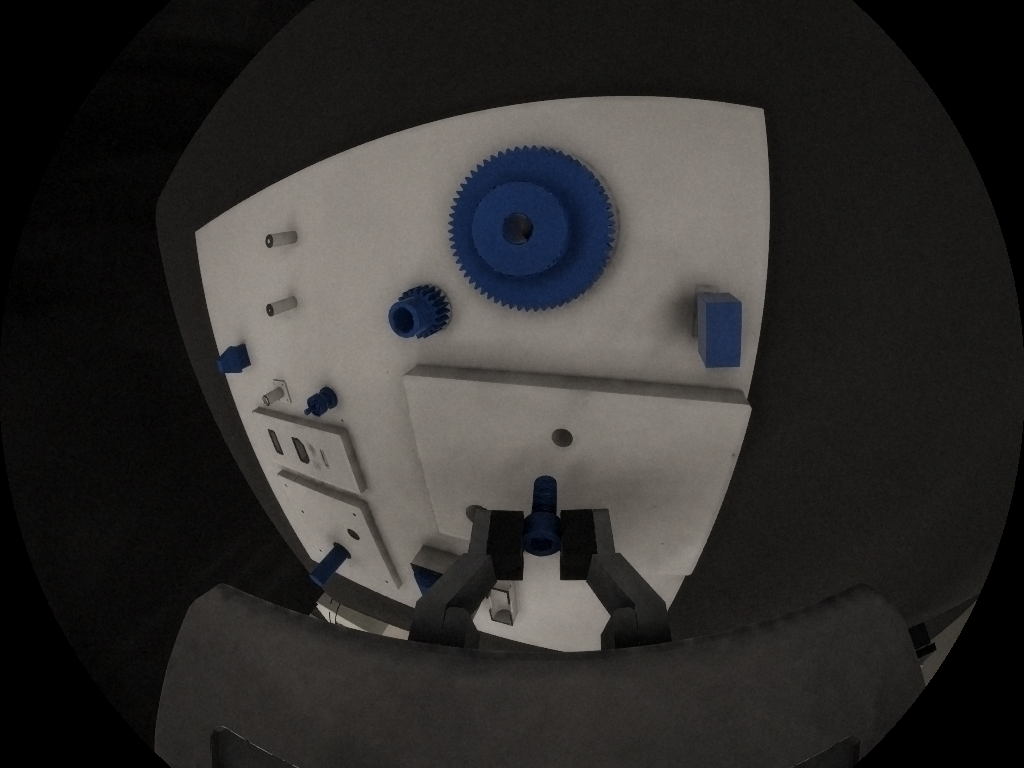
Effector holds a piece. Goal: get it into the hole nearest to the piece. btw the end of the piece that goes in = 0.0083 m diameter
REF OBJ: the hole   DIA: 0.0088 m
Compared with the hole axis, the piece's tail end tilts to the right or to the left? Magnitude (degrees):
right, 11 degrees
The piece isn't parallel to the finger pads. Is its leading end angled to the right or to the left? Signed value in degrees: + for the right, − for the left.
3
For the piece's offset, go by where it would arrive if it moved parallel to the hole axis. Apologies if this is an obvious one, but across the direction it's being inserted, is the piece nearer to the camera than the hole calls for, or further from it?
further
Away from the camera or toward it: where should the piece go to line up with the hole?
Toward it
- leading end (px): [545, 482]
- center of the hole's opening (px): [562, 438]
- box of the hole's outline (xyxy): [551, 428, 572, 446]
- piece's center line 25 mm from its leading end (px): [541, 535]
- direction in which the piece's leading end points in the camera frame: [0.12, -0.42, 0.90]
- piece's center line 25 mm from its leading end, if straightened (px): [525, 532]
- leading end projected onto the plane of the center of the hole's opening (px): [560, 444]
